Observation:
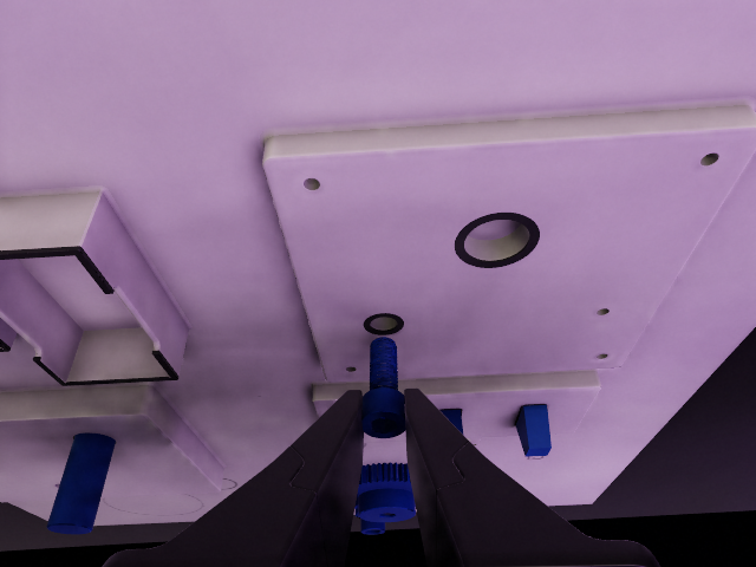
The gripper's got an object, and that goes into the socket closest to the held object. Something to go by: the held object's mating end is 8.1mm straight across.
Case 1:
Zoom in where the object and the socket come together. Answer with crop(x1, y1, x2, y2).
crop(300, 290, 480, 470)
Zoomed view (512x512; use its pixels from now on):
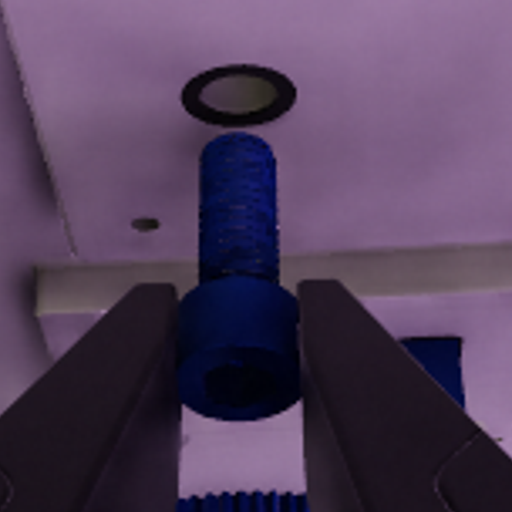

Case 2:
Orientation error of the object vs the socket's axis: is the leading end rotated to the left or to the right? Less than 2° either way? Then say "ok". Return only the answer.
ok

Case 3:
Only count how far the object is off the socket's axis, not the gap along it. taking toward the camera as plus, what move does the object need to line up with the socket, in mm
-3.5 mm

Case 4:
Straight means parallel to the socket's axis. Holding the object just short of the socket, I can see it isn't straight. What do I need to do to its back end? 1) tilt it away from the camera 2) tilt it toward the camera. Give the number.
1

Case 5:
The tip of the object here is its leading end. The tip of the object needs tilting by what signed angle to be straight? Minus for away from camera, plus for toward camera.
+12°
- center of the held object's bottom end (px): (238, 158)
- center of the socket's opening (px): (238, 97)
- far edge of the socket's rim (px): (239, 117)
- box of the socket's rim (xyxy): [199, 75, 278, 117]
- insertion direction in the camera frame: [-0.03, -0.80, 0.60]
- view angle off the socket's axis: 58°
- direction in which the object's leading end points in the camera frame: [0.00, -0.66, 0.75]
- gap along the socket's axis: 9.9 mm
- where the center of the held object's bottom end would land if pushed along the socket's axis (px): (235, 80)
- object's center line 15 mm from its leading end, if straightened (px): (243, 287)
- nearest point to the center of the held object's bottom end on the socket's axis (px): (241, 174)
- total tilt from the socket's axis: 12°
